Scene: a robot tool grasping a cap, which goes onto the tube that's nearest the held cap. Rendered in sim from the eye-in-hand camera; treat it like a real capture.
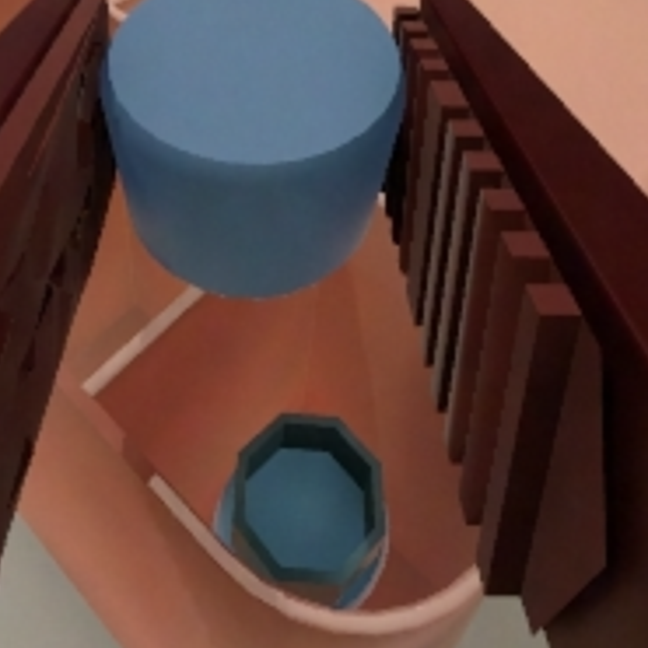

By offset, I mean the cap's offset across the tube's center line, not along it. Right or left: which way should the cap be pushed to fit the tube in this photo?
It should be pushed to the right.
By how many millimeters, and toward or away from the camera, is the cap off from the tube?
11.1 mm away from the camera.
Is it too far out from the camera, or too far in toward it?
Too far out from the camera, 11.1 mm.
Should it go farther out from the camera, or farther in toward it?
Farther in toward the camera, 11.1 mm.
